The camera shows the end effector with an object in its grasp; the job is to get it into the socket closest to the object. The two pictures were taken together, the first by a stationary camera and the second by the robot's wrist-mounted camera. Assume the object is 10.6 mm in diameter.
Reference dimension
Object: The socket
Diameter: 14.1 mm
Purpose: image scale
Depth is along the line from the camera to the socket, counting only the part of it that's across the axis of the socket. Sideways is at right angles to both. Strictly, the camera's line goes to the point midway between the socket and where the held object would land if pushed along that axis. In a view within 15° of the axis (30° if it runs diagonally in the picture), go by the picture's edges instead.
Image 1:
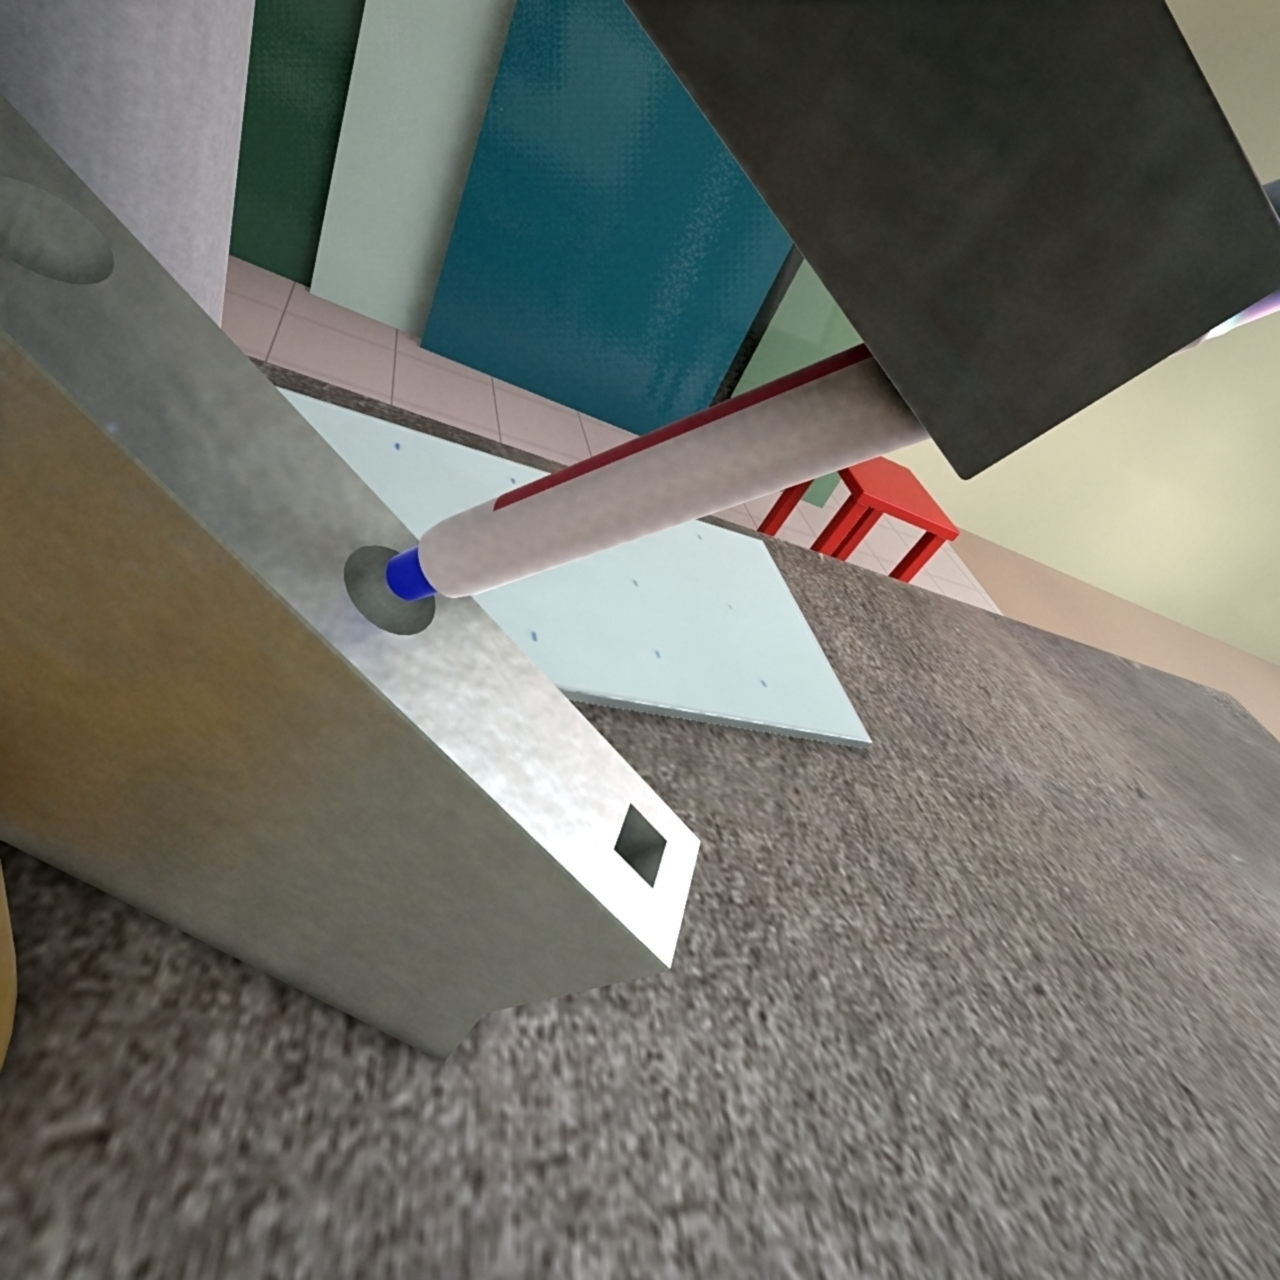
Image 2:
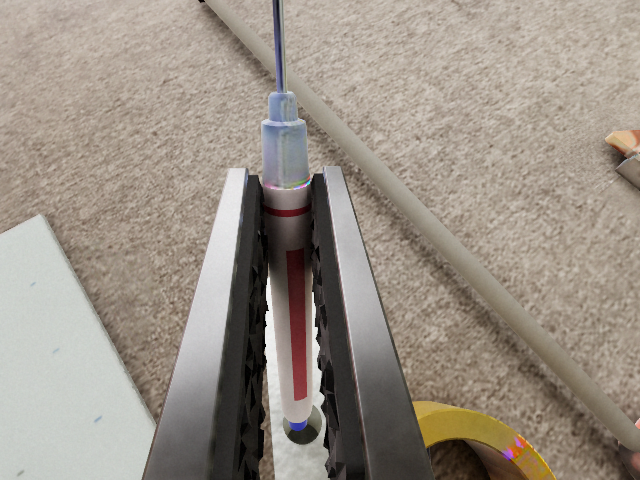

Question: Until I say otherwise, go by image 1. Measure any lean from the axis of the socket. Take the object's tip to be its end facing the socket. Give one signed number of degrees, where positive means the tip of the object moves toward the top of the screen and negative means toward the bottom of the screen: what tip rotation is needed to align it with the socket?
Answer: -14
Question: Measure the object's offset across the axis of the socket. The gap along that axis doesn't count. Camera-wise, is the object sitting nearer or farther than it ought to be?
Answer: farther
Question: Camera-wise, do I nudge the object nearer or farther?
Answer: nearer
